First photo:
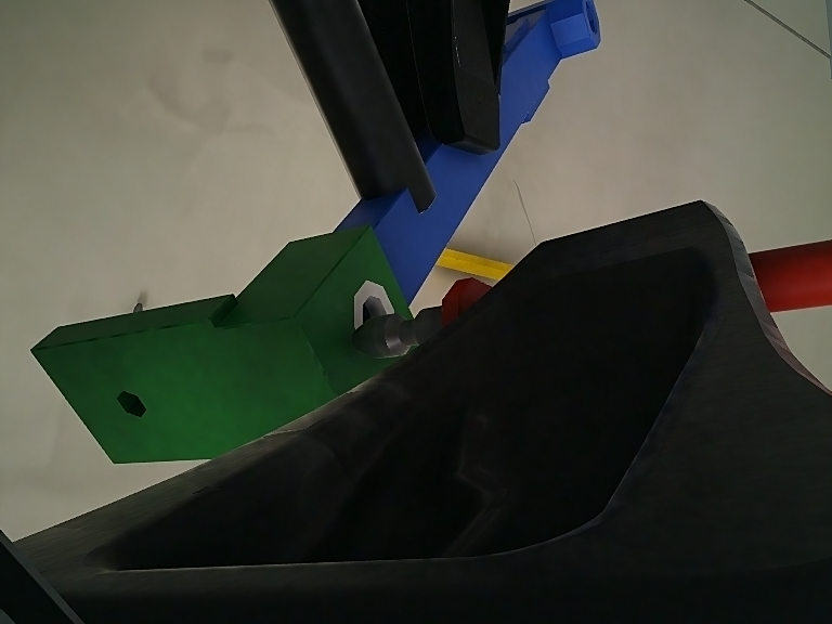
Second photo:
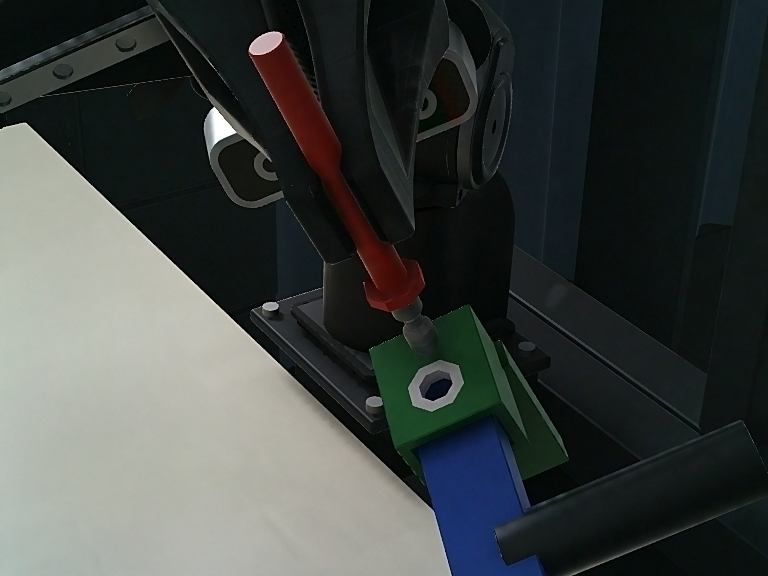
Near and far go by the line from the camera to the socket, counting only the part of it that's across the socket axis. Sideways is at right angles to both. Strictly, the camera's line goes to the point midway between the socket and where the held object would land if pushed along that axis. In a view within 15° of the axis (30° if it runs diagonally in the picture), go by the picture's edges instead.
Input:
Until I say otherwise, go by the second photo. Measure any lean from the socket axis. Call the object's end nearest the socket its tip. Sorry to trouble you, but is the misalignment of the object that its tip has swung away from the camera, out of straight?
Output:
No
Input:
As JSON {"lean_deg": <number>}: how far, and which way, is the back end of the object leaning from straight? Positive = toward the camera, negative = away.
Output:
{"lean_deg": -4}
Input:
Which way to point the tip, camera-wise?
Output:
Away from the camera.
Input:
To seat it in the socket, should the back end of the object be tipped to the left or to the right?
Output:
left
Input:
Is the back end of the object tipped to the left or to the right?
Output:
right
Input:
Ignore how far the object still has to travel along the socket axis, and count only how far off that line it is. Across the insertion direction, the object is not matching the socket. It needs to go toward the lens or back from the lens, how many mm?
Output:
Toward the lens, 7.0 mm.
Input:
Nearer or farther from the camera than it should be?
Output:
farther
